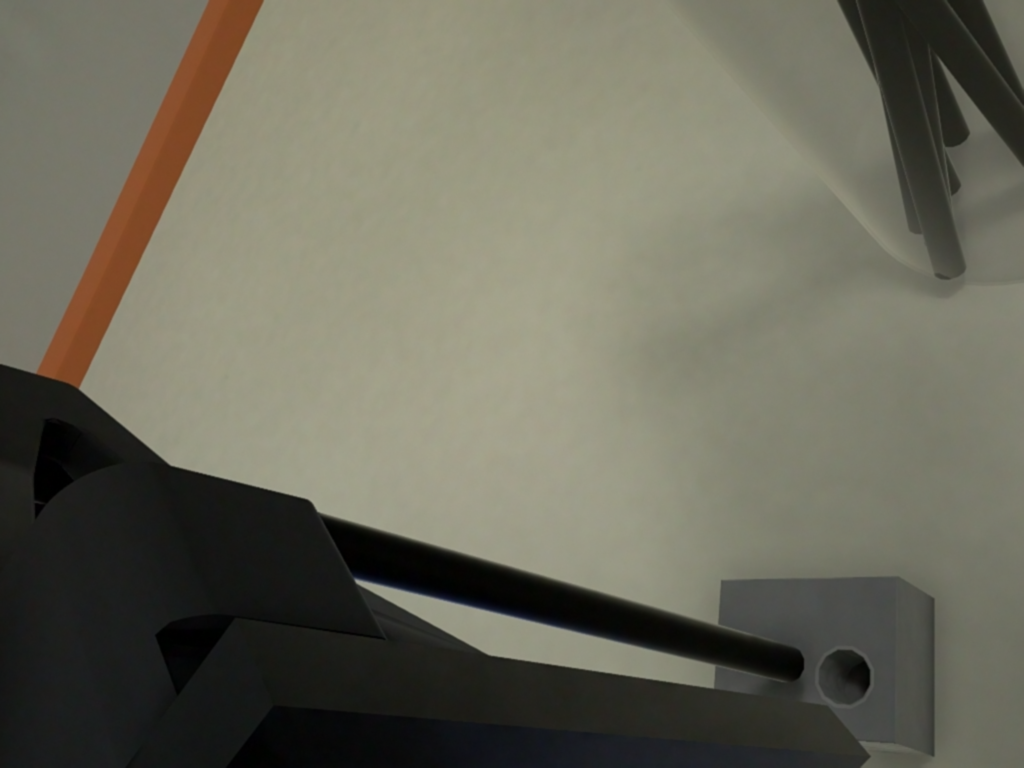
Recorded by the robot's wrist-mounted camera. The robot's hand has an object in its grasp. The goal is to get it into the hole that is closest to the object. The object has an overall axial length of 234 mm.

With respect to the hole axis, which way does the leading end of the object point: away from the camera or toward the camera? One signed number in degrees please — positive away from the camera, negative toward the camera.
-4

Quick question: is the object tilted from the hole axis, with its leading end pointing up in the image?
Yes

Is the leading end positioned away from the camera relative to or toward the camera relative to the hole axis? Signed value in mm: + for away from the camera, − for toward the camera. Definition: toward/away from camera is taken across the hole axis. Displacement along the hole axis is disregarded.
9.1

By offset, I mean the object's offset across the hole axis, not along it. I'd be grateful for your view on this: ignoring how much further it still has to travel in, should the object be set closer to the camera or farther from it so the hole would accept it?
closer
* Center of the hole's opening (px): [844, 676]
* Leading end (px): [788, 663]
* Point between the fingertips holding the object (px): [16, 407]
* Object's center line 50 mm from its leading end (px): [661, 630]
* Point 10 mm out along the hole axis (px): [826, 669]
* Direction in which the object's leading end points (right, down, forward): [0.69, 0.30, 0.66]
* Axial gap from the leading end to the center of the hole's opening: 10.8 mm
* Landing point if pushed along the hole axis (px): [807, 671]
